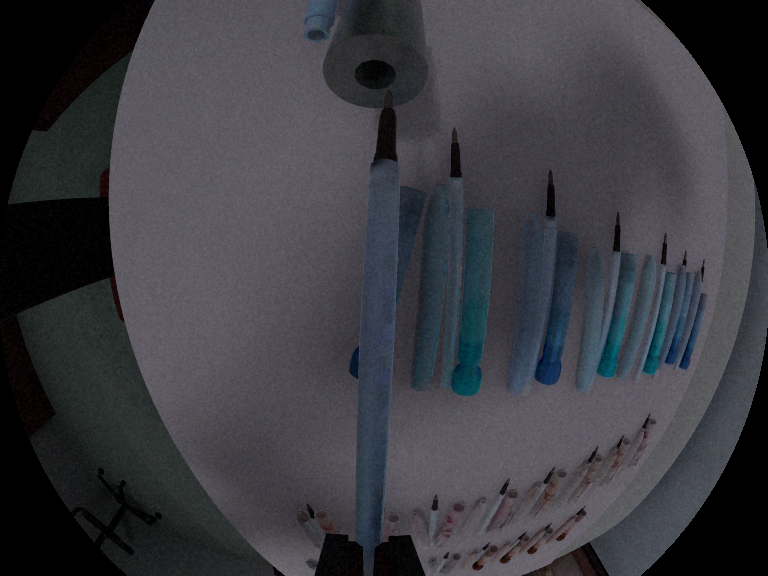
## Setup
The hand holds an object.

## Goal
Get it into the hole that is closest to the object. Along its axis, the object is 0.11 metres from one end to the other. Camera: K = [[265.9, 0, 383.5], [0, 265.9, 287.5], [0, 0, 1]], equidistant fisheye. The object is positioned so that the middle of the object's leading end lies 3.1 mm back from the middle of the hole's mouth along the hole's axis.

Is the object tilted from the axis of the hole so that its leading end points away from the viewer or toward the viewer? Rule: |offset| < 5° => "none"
none
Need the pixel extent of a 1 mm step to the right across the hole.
4.6
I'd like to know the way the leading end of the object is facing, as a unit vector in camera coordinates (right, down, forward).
[0.05, -0.99, 0.10]
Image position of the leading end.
[389, 90]
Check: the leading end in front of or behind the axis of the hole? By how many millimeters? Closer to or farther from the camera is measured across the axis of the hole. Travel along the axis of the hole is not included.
Behind, 1.9 mm
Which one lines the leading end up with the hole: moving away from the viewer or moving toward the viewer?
Toward
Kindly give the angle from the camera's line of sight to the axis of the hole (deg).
38°
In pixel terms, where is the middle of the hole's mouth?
[375, 75]
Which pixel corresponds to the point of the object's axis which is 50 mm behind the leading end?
[376, 332]
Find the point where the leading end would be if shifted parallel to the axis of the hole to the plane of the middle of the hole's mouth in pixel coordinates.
[389, 82]
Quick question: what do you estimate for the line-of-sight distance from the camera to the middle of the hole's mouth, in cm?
6.4 cm
